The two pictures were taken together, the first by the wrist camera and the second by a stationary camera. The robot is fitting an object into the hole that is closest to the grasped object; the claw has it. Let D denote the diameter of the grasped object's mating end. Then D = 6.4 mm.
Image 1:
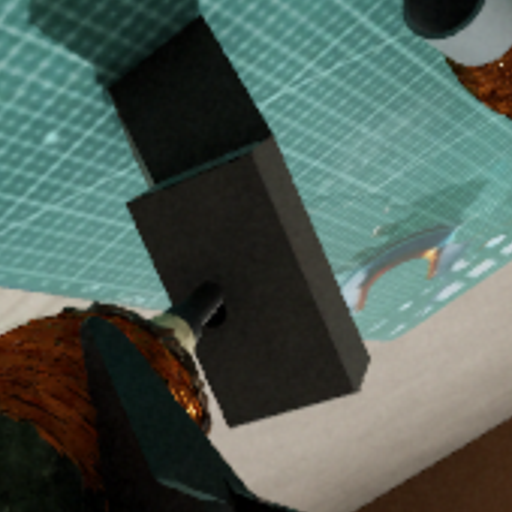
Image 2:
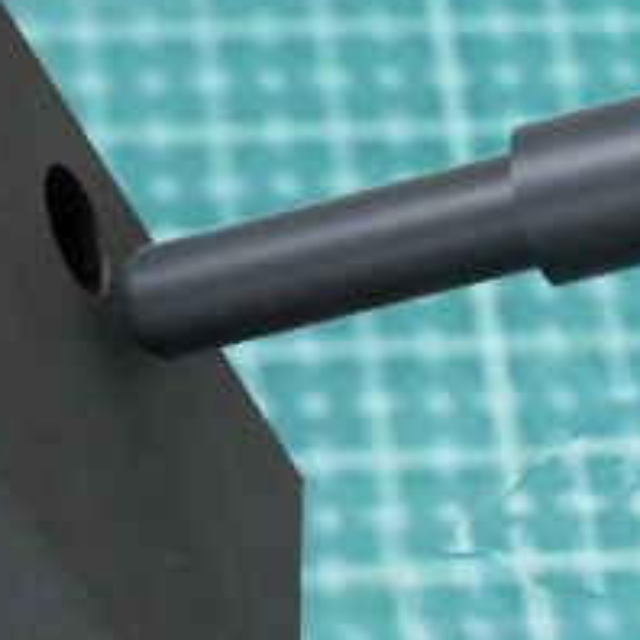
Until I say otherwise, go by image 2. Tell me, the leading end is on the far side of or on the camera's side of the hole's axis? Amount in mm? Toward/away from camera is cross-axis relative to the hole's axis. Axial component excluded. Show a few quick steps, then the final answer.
Image 2: leading end at [139, 308], hole at [77, 230]
Image 1: leading end at [210, 293], hole at [210, 311]
Let g be the gap along the axis, d the offset away from image 2's camera, and s the offset downward in image 2
s ≈ 5.1 mm
In image 2 it looks 1.8 mm out along the axis: 0.94 g + 0.33 d = 1.8
In image 1 it looks -2.6 mm across the axis (right is positive): -0.91 d - 0.42 s = -2.6
Solving: g = 1.7 mm, d = 0.5 mm
Answer: far side, 0.5 mm
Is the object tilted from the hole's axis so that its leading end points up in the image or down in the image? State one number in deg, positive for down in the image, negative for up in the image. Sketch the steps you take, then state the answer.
Leading end at [139, 308]
20 mm back along its center line: [484, 220]
If it were straight, that would be at [479, 196]
The difference has a component of 23.6 px down in the image
At about 18.95 px/mm, that's 23.6 / 18.95 = 1.2 mm
Its rear end leans asin(1.2 / 20) = 3° that way, so its leading end points up in the image
Answer: -3
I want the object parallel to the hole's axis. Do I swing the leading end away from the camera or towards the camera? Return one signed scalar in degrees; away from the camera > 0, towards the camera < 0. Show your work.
If it were straight, the object would be seen about 71° from end-on
It's seen about 70° from end-on
Its rear end leans 71 - 70 = 1° towards the camera, so its leading end points away from the camera
Answer: -1
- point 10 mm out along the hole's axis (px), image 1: [197, 327]
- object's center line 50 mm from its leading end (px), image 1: [136, 374]
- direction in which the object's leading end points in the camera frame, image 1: [0.29, -0.23, 0.93]
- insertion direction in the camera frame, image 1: [0.32, -0.28, 0.91]
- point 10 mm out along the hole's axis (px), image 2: [244, 173]
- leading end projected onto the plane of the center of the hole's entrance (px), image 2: [110, 317]
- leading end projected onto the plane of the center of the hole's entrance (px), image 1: [212, 291]
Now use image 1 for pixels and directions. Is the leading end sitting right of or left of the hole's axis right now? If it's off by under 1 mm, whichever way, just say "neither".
neither
